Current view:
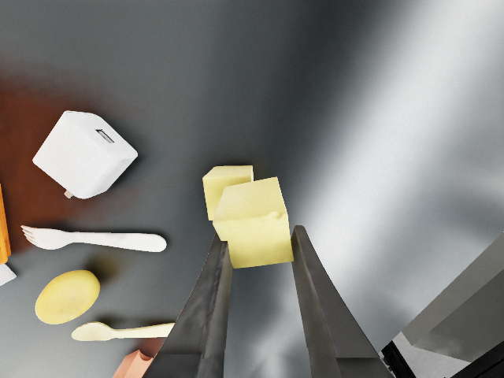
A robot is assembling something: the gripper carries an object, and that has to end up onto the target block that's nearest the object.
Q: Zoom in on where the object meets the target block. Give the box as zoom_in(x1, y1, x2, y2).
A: zoom_in(140, 90, 340, 290)
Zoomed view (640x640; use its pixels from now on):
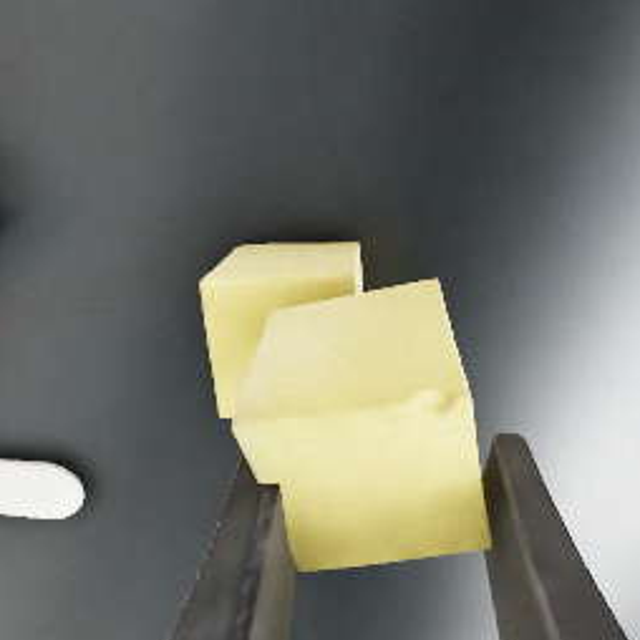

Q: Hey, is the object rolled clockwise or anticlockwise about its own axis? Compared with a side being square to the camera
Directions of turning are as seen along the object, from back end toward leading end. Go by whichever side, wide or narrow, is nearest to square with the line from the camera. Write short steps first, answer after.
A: Across its leading end, its midline runs from (294, 377) to (452, 348)
Square to the camera, that would run from (291, 363) to (453, 363)
So it's rolled about 13° anticlockwise
Final answer: anticlockwise

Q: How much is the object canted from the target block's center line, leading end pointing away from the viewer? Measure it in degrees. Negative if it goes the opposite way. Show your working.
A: Leading end at (372, 363)
30 mm back along its center line: (372, 474)
If it were straight, that would be at (368, 442)
The difference has a component of 33.4 px away from the viewer
At about 5.5 px/mm, that's 33.4 / 5.5 = 6.1 mm
Its back end leans asin(6.1 / 30) = 12° that way, so its leading end points toward the viewer
Final answer: -12

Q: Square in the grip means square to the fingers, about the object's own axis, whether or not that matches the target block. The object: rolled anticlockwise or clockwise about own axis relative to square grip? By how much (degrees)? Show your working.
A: Across its leading end, its midline runs from (294, 377) to (452, 348)
Square in the fingers, that would run from (291, 366) to (453, 360)
So it's rolled about 10° anticlockwise
Final answer: anticlockwise, 10 deg

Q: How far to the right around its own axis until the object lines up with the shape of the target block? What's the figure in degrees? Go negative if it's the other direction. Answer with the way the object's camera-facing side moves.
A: 11

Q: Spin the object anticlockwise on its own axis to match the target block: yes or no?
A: no

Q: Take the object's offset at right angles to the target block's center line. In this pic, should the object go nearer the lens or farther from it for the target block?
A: Farther

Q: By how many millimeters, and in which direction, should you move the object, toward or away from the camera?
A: 5.8 mm away from the camera
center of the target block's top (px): (282, 351)
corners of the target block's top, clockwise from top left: (198, 279), (356, 276), (361, 418), (217, 419)
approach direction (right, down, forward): [0.04, -0.32, 0.95]
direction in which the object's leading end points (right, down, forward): [0.02, -0.52, 0.86]
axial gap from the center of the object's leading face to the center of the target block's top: 7.3 mm
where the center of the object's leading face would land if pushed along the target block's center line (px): (372, 350)
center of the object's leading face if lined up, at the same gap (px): (276, 365)
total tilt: 12 deg
